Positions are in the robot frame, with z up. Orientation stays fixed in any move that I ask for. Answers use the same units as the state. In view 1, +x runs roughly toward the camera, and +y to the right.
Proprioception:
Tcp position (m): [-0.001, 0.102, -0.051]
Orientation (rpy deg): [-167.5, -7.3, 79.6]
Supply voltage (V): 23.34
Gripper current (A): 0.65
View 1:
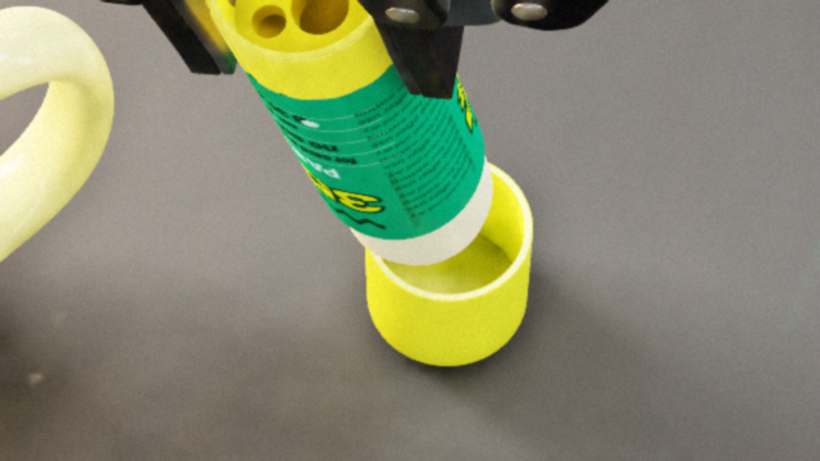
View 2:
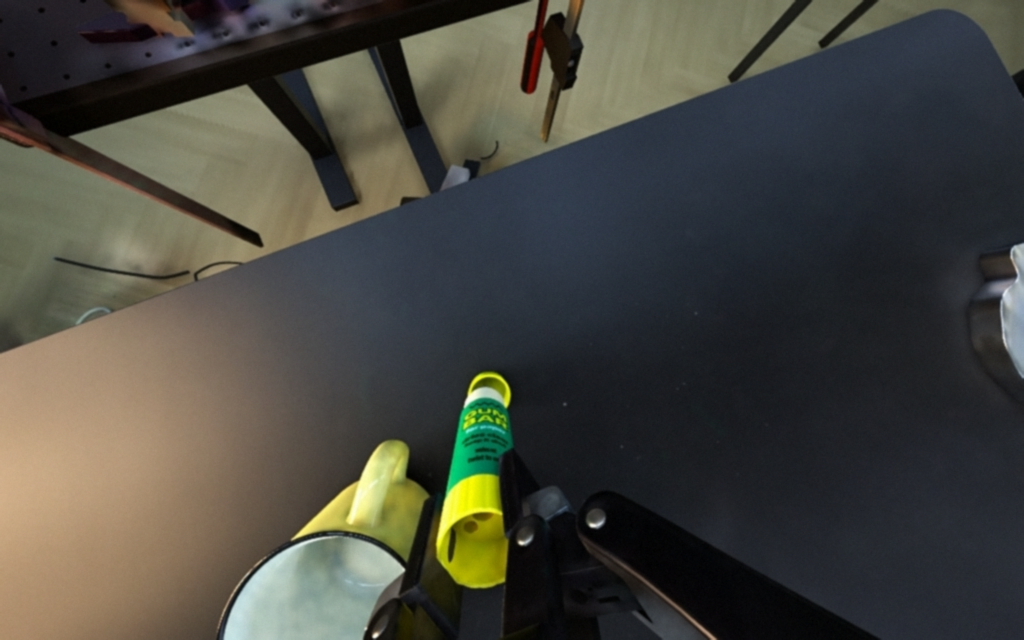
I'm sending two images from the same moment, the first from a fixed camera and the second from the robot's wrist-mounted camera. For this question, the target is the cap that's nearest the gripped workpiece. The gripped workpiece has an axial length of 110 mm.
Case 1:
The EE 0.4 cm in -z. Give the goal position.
[-0.001, 0.102, -0.055]

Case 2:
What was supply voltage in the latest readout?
23.34 V
